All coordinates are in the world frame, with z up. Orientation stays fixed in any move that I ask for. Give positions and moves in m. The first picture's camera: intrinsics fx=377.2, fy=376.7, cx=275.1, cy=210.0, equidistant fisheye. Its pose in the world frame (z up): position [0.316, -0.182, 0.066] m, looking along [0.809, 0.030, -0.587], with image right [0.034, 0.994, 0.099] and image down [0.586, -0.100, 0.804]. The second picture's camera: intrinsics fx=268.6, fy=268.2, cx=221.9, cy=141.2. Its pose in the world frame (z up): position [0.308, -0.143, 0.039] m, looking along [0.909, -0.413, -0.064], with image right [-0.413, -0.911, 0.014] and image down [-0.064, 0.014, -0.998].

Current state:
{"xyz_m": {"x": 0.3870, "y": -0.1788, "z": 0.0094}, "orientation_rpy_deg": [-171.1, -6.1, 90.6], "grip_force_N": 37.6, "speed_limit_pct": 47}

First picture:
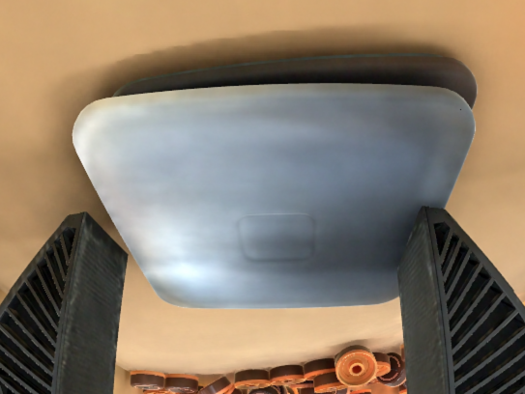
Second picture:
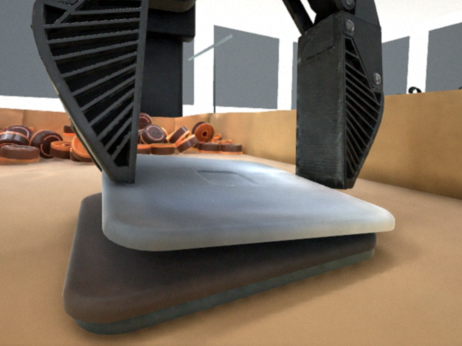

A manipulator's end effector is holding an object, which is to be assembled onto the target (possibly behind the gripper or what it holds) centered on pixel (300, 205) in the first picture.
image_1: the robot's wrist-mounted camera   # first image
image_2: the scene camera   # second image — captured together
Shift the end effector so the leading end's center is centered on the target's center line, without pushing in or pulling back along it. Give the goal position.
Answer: {"x": 0.3875, "y": -0.1724, "z": 0.0094}
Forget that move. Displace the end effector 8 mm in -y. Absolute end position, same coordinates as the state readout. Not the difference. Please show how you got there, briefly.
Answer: Now at {"x": 0.3870, "y": -0.1788, "z": 0.0094}
Move by {"x": 0.0000, "y": -0.0080, "z": 0.0000}
x: 0.3870 + 0.0000 = 0.3870
y: -0.1788 - 0.0080 = -0.1868
z: 0.0094 + 0.0000 = 0.0094
Answer: {"x": 0.3870, "y": -0.1868, "z": 0.0094}
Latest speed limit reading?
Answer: 47%
